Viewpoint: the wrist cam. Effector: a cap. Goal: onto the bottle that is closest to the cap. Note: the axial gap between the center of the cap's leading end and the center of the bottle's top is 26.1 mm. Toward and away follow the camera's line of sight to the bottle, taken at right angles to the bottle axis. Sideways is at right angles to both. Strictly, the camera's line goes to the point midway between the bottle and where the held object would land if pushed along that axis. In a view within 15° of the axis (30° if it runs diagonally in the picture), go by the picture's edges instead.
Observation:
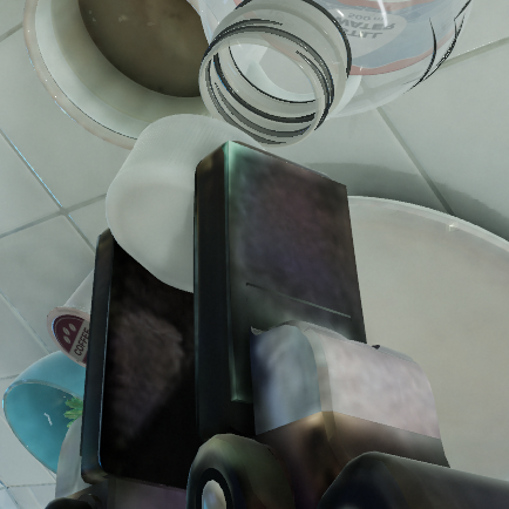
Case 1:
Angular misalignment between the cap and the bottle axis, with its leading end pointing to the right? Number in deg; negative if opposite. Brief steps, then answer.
Leading end at [209, 178]
10 mm back along its center line: [186, 223]
If it were straight, that would be at [183, 220]
The difference has a component of 3.8 px to the right
At about 6.78 px/mm, that's 3.8 / 6.78 = 0.6 mm
Its tail end leans asin(0.6 / 10) = 3° that way, so its leading end points to the left
Answer: -3
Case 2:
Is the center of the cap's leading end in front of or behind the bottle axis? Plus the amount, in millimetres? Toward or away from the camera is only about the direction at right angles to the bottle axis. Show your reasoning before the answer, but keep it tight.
Leading end at [209, 178], bottle at [257, 96]
Gap along the axis ≈ 26.1 mm
Pushed straight on, it lands at [263, 90]
Its miss has a component of 7.9 px toward the viewer
Scale that way ≈ 4.21 px/mm
Offset = 7.9 / 4.21 = 1.9 mm
Answer: 1.9 mm in front
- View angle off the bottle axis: 40°
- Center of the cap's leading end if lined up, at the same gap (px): [202, 184]
